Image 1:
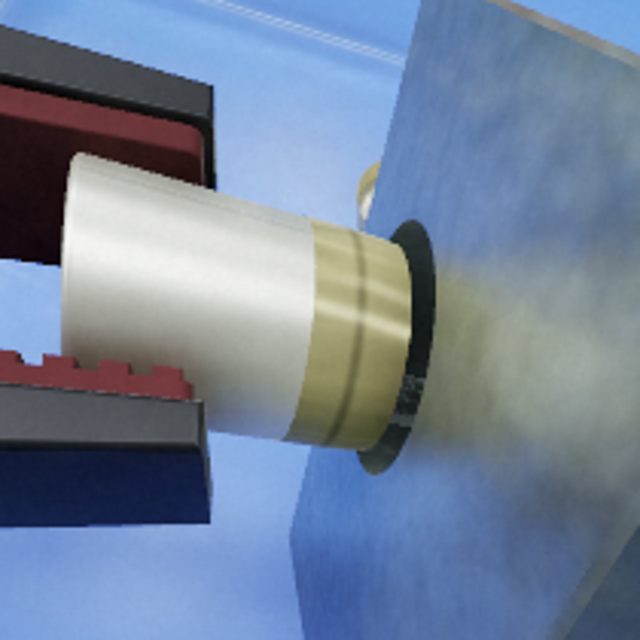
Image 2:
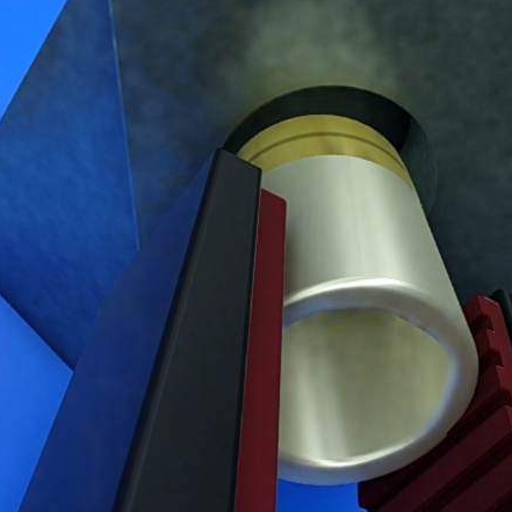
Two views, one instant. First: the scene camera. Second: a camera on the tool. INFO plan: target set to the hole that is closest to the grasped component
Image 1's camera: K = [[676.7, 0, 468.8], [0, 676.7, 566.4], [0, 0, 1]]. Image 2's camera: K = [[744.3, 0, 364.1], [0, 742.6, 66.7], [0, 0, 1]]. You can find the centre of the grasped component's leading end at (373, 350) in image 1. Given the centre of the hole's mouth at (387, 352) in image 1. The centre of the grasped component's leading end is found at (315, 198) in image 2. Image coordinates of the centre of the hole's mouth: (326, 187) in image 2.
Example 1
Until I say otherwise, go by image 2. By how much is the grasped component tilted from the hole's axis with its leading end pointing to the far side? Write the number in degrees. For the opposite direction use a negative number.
0
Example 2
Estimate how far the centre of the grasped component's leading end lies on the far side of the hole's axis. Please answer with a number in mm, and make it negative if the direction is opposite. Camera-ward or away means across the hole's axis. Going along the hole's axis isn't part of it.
0.5
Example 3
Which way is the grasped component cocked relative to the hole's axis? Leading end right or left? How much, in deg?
1° left
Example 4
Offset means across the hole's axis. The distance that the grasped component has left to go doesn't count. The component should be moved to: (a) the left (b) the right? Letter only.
b
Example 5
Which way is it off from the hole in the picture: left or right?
Left
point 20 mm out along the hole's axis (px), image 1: (198, 312)
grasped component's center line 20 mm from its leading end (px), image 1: (186, 311)
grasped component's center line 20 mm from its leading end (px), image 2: (334, 311)
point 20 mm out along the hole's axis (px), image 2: (344, 297)
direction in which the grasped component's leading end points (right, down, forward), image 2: [-0.15, -0.39, 0.91]
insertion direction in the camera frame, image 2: [-0.13, -0.40, 0.91]
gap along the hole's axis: 1.1 mm
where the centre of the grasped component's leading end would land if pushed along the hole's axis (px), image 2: (314, 193)
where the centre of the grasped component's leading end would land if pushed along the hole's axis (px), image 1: (382, 352)
